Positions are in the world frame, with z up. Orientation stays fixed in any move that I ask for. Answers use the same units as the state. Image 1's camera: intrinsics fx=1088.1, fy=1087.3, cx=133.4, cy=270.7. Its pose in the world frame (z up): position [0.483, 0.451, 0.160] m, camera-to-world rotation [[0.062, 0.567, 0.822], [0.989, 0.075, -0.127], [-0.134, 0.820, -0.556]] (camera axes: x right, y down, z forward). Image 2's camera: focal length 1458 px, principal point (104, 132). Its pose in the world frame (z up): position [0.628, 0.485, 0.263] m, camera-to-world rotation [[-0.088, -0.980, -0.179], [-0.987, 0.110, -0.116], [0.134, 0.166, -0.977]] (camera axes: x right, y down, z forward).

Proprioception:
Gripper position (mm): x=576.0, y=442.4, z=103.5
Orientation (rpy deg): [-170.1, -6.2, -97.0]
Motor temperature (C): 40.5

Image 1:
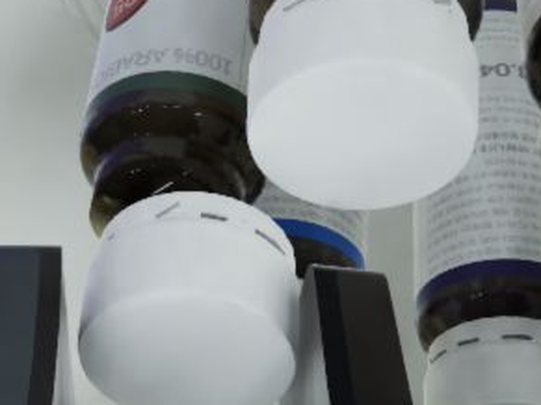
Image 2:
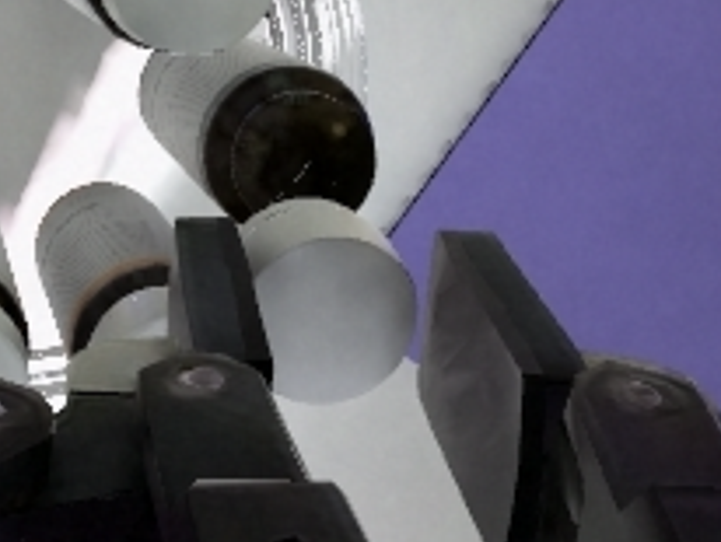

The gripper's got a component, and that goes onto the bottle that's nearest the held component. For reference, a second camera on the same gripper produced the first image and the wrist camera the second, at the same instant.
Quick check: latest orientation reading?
[-170.1, -6.2, -97.0]
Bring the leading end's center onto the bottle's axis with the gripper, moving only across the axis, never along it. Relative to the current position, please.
x=10.9, y=-5.2, z=0.0
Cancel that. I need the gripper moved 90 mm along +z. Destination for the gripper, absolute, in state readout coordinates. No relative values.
x=576.0, y=442.4, z=193.5
